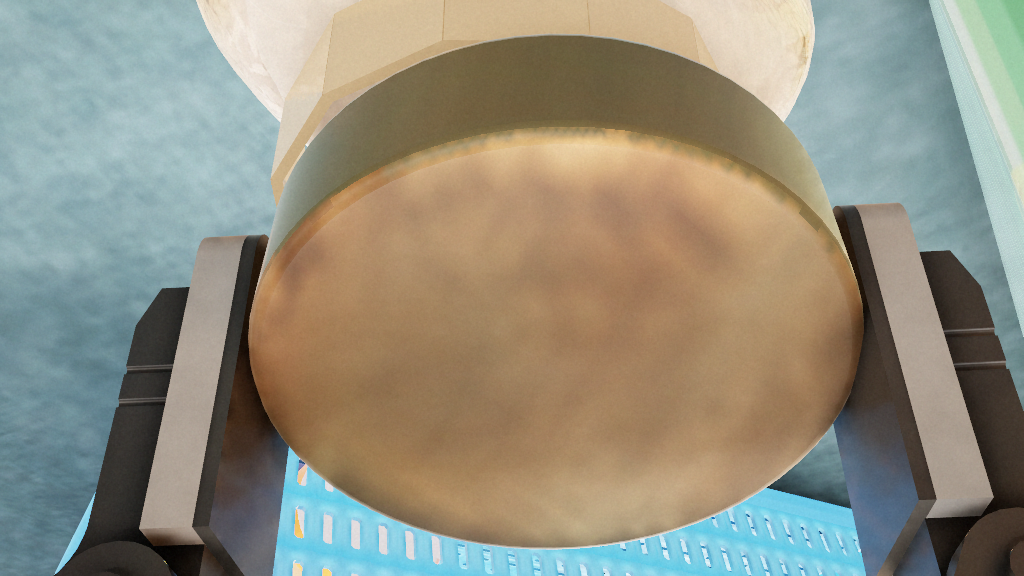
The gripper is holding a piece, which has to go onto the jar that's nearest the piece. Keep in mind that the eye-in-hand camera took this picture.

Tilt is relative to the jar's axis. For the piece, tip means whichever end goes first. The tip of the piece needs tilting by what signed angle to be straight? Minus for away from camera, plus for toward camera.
+9.0°
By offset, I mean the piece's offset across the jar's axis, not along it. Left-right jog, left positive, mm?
4.7 mm
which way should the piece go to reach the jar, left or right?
left
